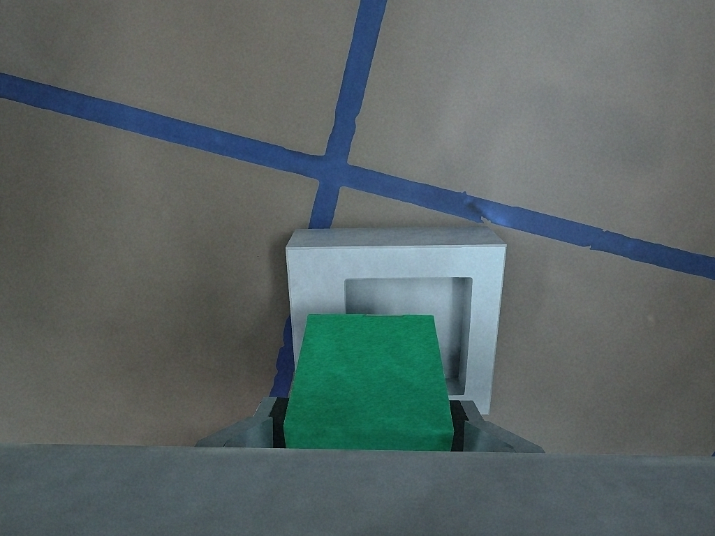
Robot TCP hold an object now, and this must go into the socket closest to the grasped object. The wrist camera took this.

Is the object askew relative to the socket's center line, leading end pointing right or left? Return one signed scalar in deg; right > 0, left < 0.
1
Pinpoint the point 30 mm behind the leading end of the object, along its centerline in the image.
(371, 430)
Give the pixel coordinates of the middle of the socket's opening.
(406, 339)
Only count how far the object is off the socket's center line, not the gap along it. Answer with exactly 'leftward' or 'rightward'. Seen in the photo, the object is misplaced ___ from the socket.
leftward
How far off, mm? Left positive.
16 mm
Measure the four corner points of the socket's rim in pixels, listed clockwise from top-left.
(343, 278), (474, 276), (464, 395), (346, 396)
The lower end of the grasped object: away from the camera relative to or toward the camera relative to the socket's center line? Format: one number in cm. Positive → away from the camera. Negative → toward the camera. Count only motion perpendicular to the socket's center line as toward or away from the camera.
0.2
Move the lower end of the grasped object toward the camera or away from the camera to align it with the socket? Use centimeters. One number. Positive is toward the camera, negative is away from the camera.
0.2
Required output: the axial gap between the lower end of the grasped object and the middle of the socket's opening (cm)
1.3 cm
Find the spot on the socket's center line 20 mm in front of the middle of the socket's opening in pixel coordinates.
(411, 366)
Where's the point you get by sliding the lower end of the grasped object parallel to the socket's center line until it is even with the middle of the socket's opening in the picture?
(369, 348)
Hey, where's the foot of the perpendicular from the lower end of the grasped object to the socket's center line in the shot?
(410, 356)
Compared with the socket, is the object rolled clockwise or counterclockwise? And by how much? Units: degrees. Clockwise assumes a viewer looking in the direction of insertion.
Clockwise, 1 deg
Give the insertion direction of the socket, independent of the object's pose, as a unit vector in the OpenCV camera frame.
[0.01, -0.34, 0.94]
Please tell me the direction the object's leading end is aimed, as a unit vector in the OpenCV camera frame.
[0.01, -0.52, 0.85]
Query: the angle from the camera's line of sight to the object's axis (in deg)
44 deg
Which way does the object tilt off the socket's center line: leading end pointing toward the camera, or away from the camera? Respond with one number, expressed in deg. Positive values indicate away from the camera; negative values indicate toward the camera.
-11
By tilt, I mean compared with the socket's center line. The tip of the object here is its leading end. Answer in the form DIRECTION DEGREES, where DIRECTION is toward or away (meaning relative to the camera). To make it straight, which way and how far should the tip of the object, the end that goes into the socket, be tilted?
away 11
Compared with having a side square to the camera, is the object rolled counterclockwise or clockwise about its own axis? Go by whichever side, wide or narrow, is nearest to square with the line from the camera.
Clockwise
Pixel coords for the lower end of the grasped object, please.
(369, 366)
